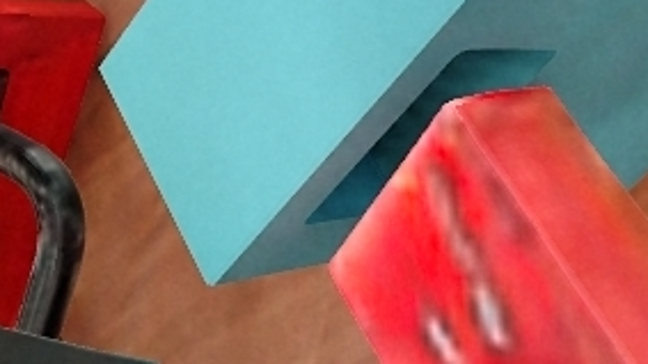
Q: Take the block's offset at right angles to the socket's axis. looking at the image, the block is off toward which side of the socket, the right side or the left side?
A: the left side

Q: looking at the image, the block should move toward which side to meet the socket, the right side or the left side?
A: the right side

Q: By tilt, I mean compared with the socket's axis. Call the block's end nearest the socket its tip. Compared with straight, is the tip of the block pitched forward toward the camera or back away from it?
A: The tip is pitched back away from the camera.

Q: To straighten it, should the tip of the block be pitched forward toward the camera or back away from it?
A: The tip should be pitched forward toward the camera.

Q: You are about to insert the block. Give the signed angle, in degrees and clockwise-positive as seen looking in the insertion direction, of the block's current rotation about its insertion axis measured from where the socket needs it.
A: -7°

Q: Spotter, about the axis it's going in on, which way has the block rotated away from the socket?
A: Counterclockwise
